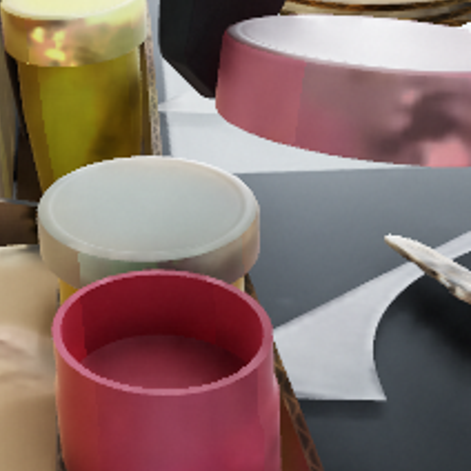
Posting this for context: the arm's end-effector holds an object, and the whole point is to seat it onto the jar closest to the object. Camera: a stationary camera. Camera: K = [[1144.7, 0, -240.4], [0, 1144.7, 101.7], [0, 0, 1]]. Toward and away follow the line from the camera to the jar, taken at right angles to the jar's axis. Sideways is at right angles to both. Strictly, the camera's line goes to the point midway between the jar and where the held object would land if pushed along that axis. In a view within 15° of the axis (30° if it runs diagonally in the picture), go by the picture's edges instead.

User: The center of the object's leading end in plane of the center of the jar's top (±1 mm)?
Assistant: No
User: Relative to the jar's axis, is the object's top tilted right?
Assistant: Yes
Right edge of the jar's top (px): (273, 332)
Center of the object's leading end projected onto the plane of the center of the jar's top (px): (365, 319)
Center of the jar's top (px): (158, 327)
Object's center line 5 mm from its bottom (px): (374, 77)
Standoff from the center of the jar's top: 25 mm
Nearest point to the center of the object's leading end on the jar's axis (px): (145, 141)
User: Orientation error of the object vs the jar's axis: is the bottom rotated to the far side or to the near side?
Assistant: Near side
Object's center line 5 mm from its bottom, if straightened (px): (367, 80)
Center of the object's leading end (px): (367, 123)
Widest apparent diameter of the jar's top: 220 px
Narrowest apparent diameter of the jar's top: 125 px
